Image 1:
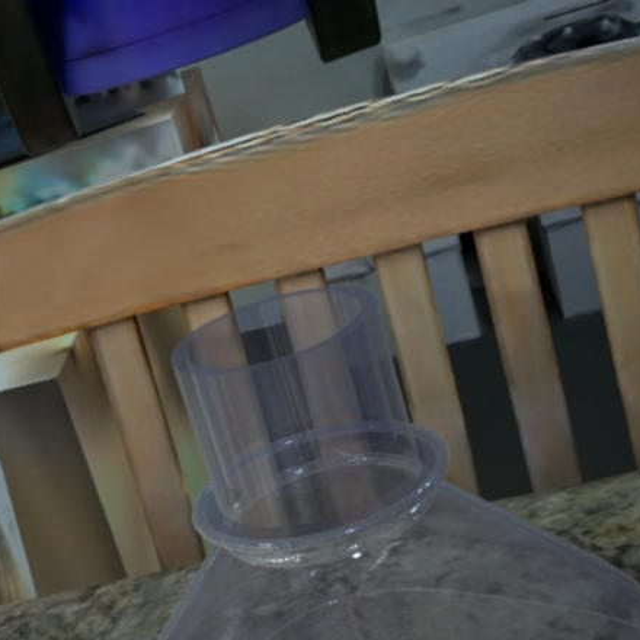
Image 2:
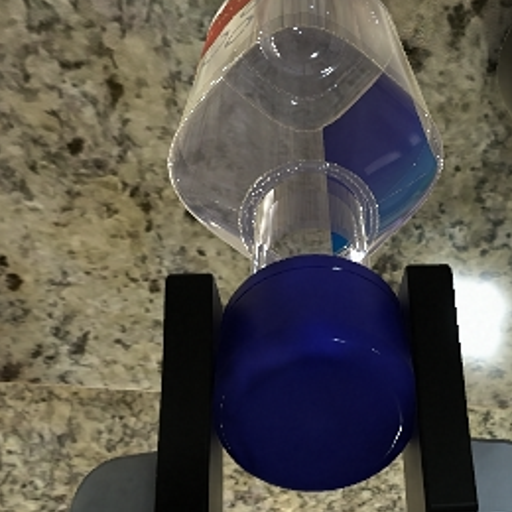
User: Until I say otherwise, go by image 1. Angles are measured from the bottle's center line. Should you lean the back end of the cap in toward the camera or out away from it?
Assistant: toward
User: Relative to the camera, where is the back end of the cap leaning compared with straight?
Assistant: Away from the camera
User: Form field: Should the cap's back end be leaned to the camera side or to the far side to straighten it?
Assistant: The back end should be leaned 2° to the camera side.
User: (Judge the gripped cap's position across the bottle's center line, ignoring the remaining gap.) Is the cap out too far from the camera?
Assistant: Yes
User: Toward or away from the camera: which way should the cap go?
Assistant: Toward the camera
